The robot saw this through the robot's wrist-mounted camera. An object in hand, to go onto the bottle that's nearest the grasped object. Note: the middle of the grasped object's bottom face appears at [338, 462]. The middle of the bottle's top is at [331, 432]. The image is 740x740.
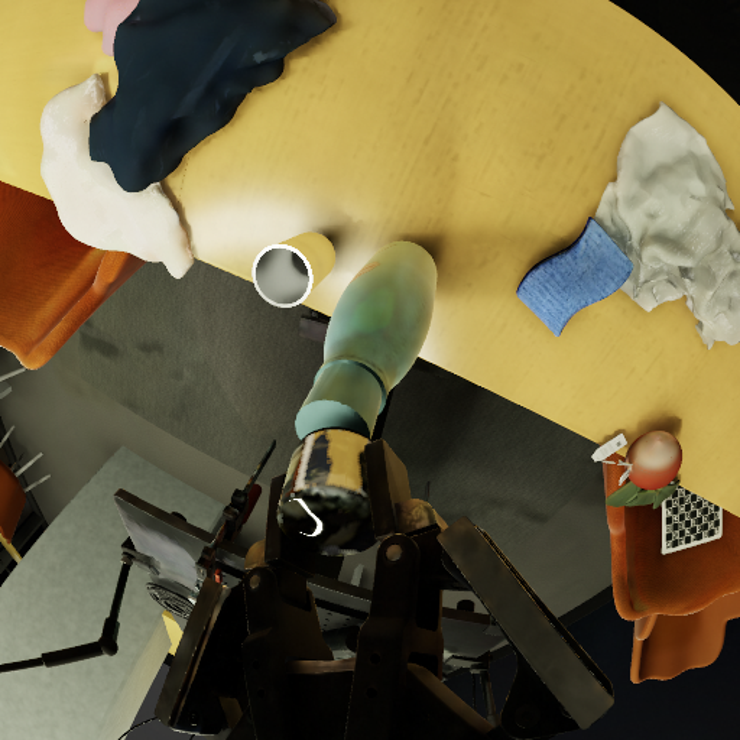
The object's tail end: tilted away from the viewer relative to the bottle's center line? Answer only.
no

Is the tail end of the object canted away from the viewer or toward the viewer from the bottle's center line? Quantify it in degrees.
6° toward

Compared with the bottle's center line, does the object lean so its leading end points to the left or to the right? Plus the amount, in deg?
10° left

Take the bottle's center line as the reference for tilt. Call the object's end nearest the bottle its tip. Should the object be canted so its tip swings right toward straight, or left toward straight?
Right

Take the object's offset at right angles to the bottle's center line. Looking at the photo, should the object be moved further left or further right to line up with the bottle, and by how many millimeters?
Further left, 7 mm

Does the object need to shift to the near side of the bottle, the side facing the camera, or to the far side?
near

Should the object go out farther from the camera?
No
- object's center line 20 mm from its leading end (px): [334, 498]
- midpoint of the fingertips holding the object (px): [337, 469]
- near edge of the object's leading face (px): [352, 428]
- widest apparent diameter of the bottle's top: 78 px
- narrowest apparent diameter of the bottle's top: 57 px
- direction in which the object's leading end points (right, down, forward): [0.00, -0.46, 0.89]
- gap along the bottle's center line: 9 mm
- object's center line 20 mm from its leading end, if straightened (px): [324, 498]
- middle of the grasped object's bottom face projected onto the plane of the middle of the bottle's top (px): [343, 448]
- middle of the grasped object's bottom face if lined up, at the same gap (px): [325, 446]
